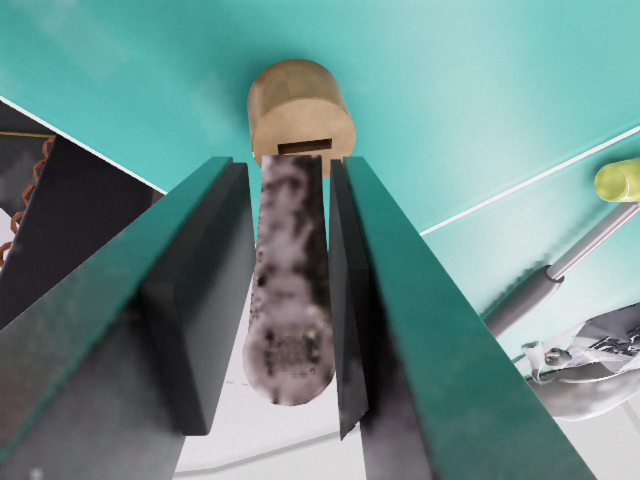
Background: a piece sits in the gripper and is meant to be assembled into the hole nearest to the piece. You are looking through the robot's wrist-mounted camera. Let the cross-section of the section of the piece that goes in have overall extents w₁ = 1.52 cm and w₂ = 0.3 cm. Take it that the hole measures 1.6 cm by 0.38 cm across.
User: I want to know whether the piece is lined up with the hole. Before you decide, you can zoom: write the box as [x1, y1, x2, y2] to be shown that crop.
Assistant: [80, 40, 440, 400]
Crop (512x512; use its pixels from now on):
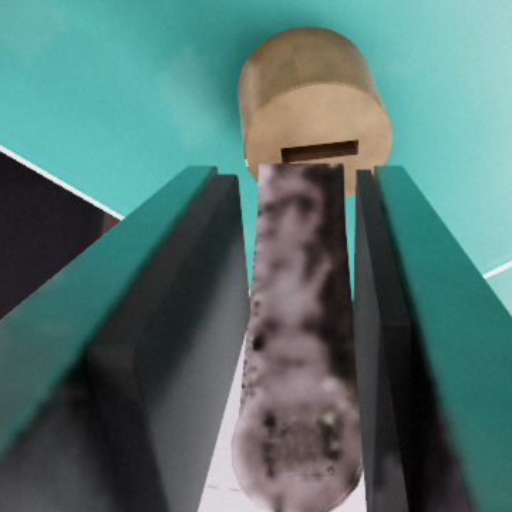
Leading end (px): (301, 166)
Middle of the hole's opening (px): (320, 151)
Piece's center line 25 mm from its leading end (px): (300, 307)
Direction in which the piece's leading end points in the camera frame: [-0.02, -0.96, 0.28]
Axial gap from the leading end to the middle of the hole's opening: 14.6 mm
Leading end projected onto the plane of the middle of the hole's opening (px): (291, 116)
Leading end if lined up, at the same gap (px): (332, 201)

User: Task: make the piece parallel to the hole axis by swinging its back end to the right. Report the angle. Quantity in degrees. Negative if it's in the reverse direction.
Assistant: 11

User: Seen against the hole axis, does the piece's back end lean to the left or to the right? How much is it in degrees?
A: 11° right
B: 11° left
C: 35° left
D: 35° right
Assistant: B

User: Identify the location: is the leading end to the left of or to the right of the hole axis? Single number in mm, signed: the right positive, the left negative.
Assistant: -4.0

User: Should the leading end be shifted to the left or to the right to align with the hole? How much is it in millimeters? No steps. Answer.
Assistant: 4.0 mm right

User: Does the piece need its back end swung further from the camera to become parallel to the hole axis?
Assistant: No

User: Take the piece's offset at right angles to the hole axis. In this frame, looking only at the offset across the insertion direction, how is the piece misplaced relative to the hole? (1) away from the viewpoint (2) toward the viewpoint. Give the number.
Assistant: 2

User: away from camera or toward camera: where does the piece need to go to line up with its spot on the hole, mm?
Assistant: away from camera, 9.7 mm
